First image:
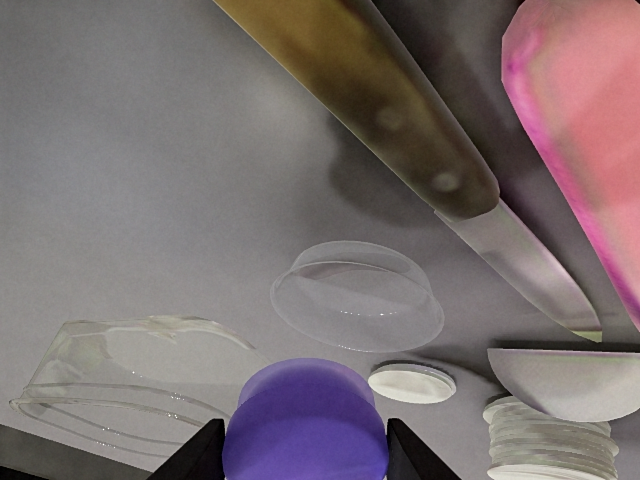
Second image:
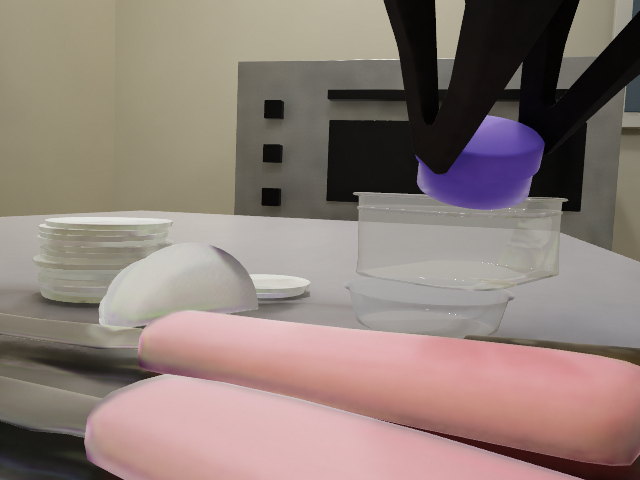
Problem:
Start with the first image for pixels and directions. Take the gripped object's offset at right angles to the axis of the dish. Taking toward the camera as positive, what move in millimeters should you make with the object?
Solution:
-10 mm
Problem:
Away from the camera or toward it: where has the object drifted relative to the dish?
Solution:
Toward it
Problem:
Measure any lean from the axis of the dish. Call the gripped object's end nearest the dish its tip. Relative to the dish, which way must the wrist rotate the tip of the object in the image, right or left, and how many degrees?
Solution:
Right, 10 degrees
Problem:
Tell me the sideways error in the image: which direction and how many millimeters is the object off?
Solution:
Left, 9 mm
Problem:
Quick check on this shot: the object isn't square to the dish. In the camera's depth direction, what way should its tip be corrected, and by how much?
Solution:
Toward the camera, 23°
